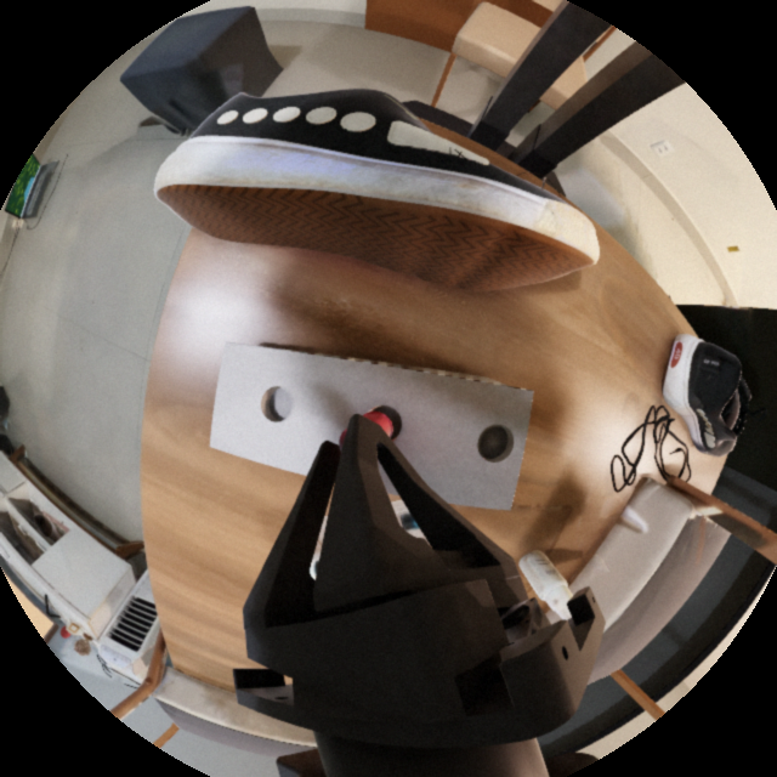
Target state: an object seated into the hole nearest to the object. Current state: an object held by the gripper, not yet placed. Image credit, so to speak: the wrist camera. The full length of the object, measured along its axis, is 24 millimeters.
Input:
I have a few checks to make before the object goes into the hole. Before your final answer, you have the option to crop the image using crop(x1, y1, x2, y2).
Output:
crop(300, 350, 430, 480)
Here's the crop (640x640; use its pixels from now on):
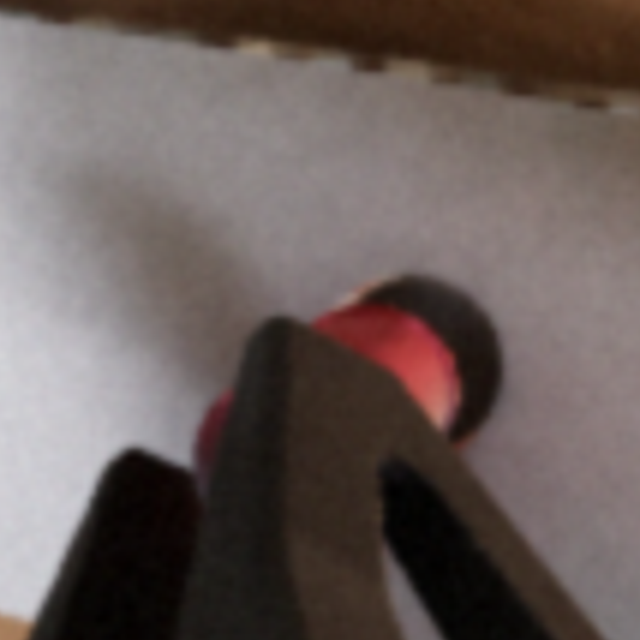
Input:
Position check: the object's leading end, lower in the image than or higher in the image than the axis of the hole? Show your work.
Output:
Leading end at (373, 386), hole at (405, 370)
Gap along the axis ≈ 5.1 mm
Pushed straight in, it lands at (379, 382)
Its miss has a component of 12.9 px down in the image
Scale that way ≈ 9.75 px/mm
Offset = 12.9 / 9.75 = 1.3 mm
=> Lower
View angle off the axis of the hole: 7°
